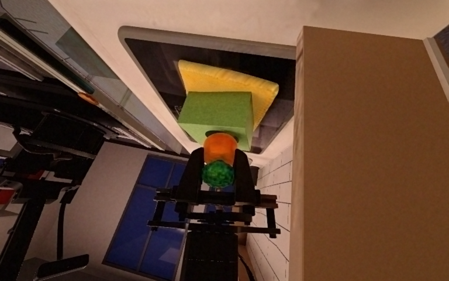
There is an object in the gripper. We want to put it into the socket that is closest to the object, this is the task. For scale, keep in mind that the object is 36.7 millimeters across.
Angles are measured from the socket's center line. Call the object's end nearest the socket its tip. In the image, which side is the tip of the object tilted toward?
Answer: Left
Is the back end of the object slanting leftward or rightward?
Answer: It slants rightward.
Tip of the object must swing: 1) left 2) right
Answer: 2
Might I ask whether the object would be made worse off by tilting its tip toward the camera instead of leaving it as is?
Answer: No
